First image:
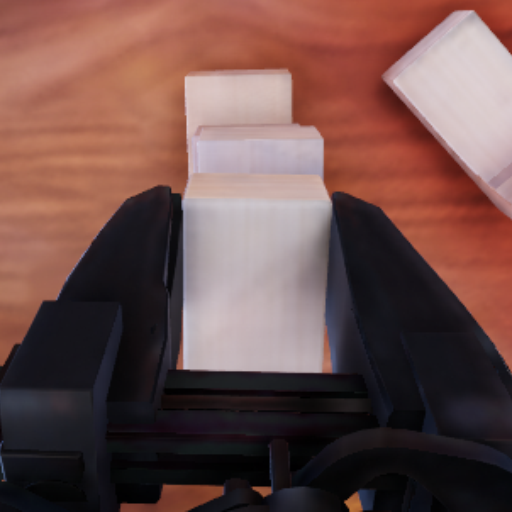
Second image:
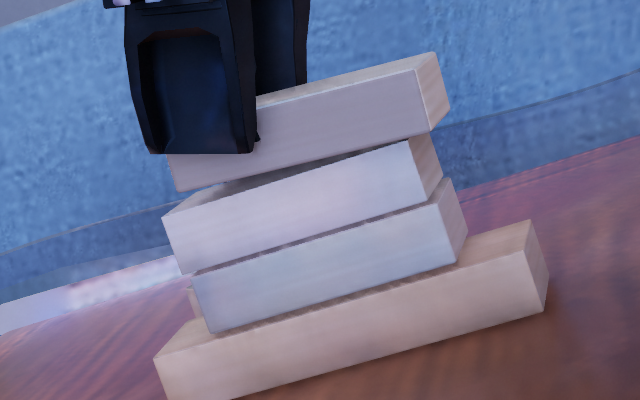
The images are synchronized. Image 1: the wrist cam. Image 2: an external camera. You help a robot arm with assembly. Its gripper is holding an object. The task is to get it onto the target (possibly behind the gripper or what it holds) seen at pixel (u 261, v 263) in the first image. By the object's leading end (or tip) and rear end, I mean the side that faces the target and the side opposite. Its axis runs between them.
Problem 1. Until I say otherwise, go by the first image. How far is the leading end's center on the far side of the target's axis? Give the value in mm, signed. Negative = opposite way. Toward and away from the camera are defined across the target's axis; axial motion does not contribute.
7
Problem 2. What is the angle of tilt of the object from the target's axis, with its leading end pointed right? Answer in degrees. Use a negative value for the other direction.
0
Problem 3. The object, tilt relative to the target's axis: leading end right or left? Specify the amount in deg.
0°
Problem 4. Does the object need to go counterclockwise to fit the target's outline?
Yes
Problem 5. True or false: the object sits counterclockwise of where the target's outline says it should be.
False.
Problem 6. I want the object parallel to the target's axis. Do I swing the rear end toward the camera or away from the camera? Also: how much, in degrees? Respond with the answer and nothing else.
4° toward
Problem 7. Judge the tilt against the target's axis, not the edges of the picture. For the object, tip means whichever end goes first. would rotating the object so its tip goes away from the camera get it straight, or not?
yes
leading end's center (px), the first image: [252, 293]
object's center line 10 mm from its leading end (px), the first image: [253, 320]
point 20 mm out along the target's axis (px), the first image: [264, 310]
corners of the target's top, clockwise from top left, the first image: [195, 139], [325, 137], [322, 378], [202, 378]
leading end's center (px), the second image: [316, 151]
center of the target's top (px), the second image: [294, 166]
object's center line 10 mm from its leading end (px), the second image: [304, 110]
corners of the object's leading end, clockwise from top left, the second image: [175, 194], [214, 168], [452, 110], [432, 132]
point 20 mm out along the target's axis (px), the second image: [266, 86]
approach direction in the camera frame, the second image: [0.33, 0.93, 0.15]
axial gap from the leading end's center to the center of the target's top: 2 mm
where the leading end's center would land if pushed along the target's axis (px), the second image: [319, 160]
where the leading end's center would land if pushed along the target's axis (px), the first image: [252, 289]
